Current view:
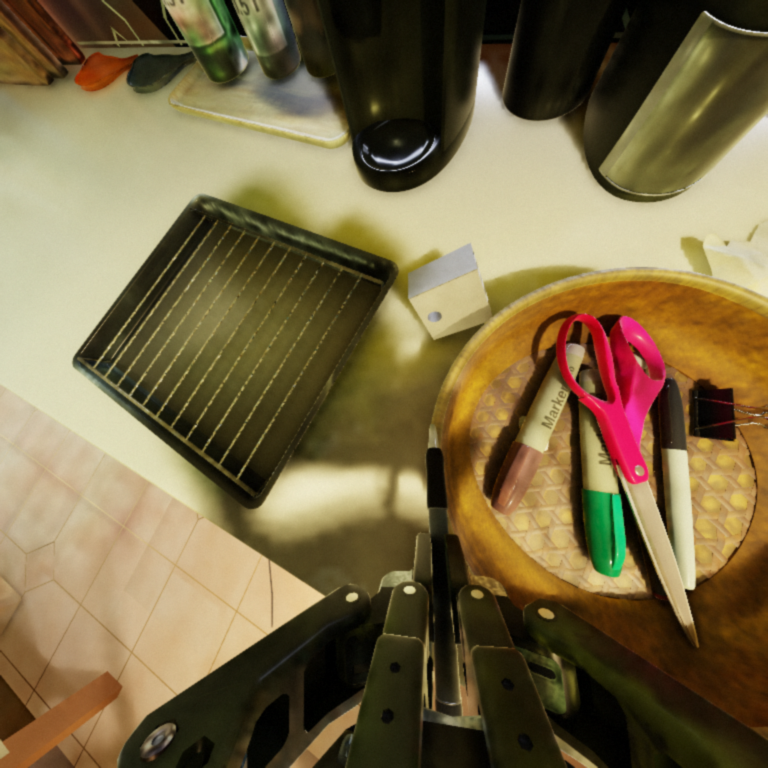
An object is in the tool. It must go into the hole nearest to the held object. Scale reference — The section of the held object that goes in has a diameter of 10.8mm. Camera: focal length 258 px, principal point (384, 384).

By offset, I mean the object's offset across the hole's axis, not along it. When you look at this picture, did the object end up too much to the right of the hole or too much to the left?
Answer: left
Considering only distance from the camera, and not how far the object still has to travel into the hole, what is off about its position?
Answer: It is too far from the camera
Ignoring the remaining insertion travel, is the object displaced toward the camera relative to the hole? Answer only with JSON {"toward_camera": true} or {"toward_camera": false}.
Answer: {"toward_camera": false}
